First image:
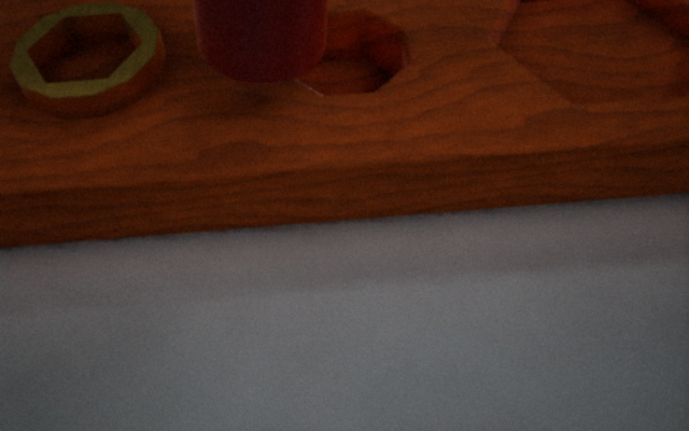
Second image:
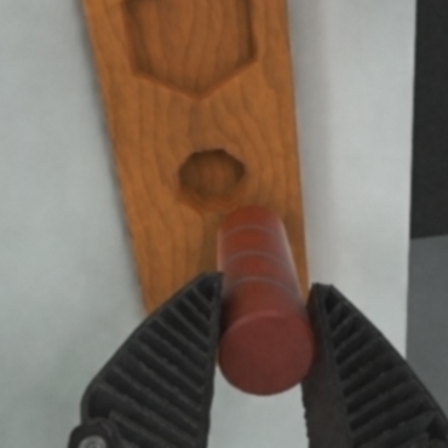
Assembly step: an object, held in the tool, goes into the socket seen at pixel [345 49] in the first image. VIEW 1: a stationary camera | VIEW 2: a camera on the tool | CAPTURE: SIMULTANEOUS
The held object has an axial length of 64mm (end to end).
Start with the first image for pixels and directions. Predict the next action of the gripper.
Swing the object's tail end 6° left, pivoting on its leading end. Move the object 0.0165 m right and 0.0115 m farther from the camera. Then slide it straight in.
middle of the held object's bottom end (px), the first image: x=262, y=45
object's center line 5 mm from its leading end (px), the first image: x=261, y=23
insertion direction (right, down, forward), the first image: [0.03, 0.60, 0.80]
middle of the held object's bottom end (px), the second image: x=251, y=235
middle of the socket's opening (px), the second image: x=212, y=182
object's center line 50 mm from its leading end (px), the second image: x=262, y=321
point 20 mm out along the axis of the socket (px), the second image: x=212, y=210
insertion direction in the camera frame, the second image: [-0.11, -0.32, 0.94]
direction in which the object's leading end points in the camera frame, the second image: [-0.10, -0.21, 0.97]
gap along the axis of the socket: 0.0126 m
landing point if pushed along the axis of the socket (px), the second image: x=248, y=216
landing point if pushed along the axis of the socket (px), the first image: x=270, y=93
